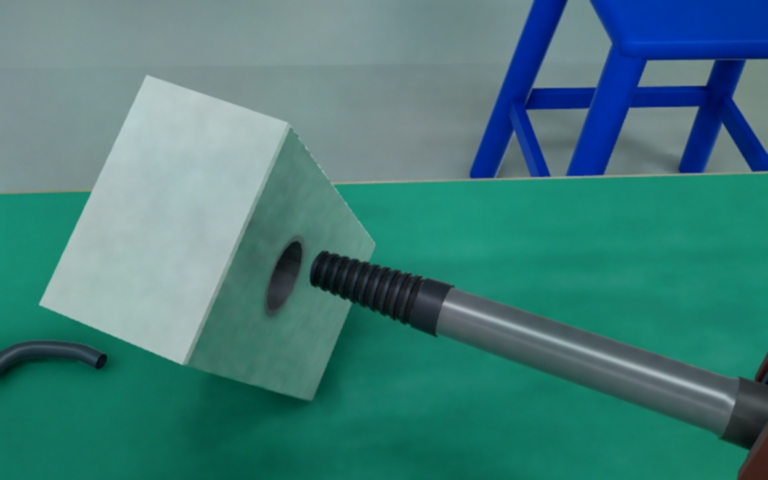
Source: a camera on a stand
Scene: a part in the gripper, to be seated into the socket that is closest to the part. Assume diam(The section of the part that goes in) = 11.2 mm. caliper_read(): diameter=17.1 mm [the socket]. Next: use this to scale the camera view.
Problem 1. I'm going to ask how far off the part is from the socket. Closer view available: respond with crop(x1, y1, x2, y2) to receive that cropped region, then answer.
crop(190, 150, 420, 380)
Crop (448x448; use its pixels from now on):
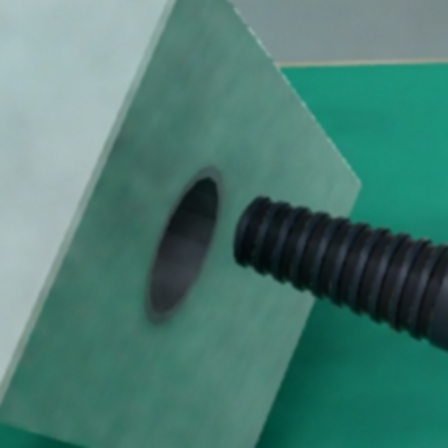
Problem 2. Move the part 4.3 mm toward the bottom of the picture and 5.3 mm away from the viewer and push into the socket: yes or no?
Yes. It's already straight, so go ahead.
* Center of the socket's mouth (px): [185, 245]
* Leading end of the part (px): [243, 228]
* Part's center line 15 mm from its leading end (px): [363, 268]
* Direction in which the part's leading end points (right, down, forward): [-0.92, -0.30, 0.26]
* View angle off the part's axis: 71°
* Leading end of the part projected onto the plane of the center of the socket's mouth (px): [184, 206]
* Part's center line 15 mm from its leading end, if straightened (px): [363, 273]
